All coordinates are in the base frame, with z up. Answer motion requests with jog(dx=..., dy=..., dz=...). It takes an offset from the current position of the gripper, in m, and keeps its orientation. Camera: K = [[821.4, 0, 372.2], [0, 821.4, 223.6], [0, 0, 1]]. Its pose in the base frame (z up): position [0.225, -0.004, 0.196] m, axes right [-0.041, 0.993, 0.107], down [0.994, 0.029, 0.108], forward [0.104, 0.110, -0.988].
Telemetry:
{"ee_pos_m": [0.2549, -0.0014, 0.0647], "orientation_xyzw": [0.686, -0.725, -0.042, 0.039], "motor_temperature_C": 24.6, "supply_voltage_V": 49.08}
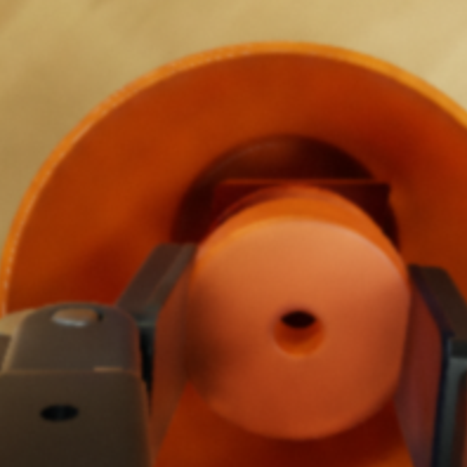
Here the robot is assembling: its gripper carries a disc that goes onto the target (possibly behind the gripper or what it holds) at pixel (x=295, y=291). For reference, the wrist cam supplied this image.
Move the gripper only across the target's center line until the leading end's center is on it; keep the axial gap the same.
jog(dx=-0.0001, dy=-0.0003, dz=0.0000)
